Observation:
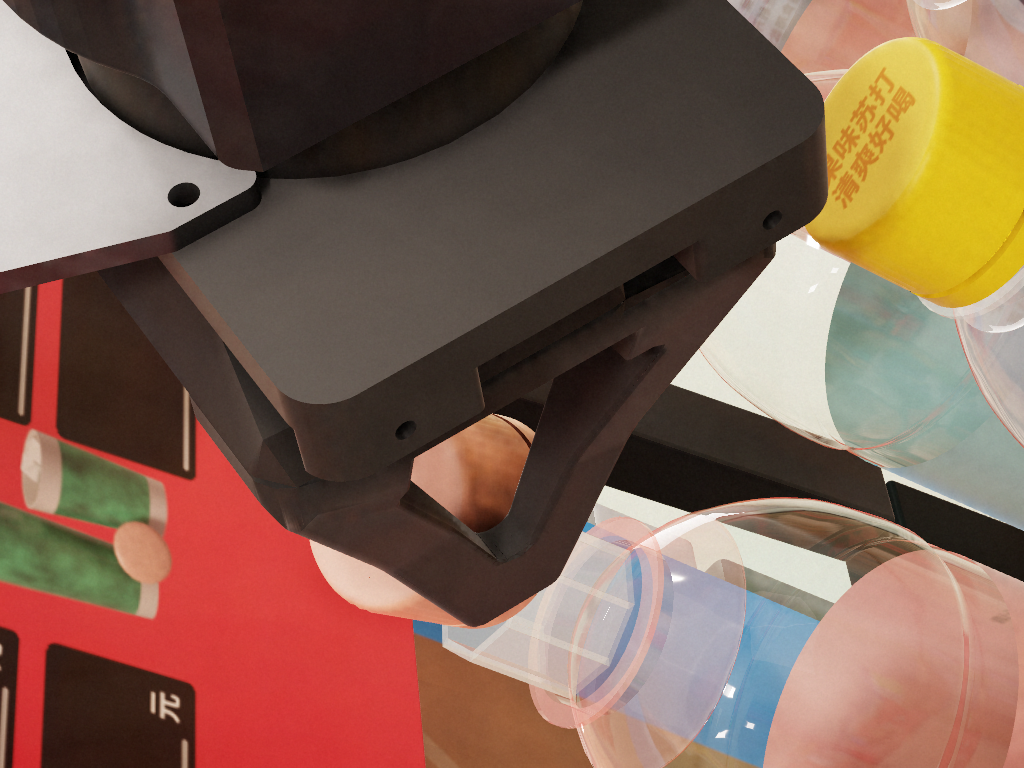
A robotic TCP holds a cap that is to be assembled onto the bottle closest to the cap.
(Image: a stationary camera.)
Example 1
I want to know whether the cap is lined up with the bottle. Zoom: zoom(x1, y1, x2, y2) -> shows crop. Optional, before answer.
zoom(290, 270, 730, 710)
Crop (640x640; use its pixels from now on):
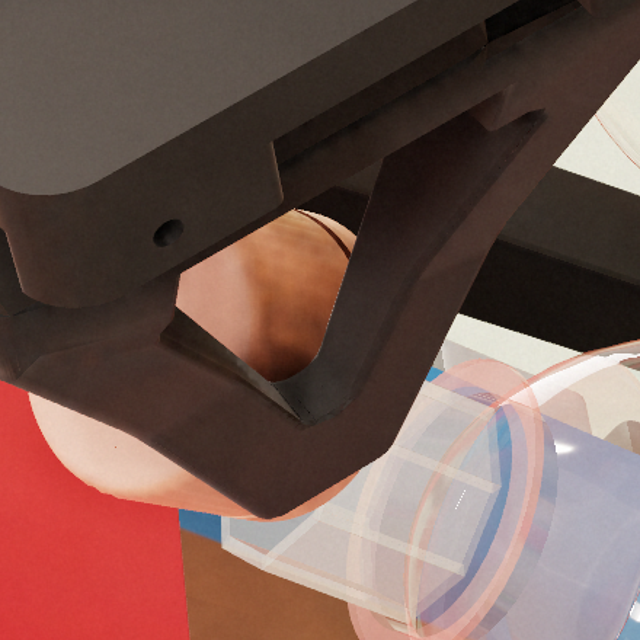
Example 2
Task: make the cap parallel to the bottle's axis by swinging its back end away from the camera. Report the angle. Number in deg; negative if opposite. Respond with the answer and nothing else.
+22
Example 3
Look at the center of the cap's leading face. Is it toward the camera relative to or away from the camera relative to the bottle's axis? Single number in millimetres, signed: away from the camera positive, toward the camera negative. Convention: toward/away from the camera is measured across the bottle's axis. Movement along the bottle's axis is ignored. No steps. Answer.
-7.0
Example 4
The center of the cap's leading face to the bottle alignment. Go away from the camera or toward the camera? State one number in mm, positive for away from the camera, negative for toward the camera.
+7.0
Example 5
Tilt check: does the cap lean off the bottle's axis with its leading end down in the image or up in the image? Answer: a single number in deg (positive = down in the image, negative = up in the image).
-7
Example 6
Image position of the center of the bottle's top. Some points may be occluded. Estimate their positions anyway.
(286, 450)
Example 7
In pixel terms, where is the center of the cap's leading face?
(276, 365)
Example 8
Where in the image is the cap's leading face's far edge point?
(165, 331)
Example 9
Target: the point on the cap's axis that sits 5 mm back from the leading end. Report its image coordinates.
(242, 358)
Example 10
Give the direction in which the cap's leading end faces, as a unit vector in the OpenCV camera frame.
[0.63, 0.16, 0.76]
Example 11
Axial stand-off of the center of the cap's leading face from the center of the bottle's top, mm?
8.0 mm
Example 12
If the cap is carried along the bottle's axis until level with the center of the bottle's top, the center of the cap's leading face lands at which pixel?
(345, 392)
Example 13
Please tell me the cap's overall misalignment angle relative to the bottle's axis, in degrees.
23°
